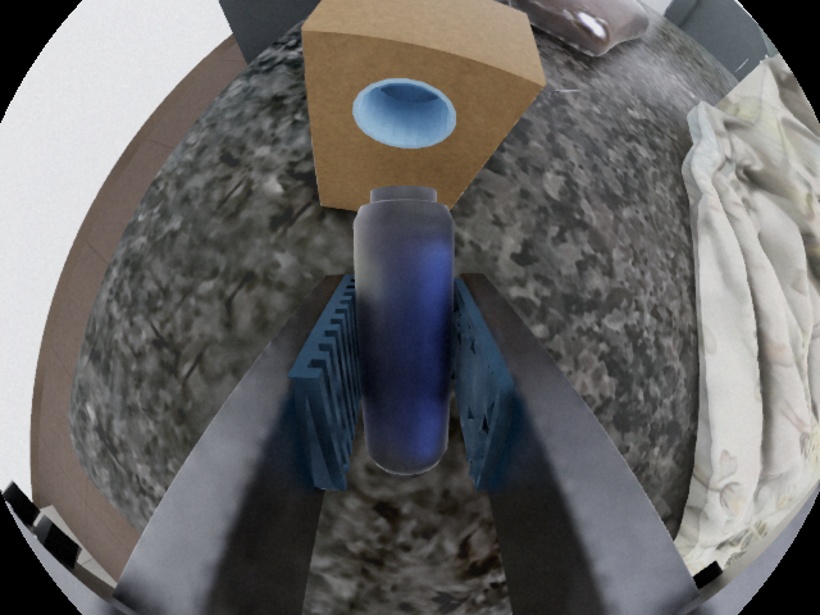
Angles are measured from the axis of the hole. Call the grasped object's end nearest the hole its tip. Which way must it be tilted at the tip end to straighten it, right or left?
right

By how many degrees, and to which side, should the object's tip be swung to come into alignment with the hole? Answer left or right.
9 degrees, right

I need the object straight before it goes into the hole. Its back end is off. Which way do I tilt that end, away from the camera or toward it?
Toward the camera.

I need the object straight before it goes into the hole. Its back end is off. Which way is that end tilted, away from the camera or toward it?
Away from the camera.

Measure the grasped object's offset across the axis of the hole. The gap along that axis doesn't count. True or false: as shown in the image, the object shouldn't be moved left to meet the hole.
False

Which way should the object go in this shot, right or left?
It should go left.

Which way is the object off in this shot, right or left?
It's off to the right.
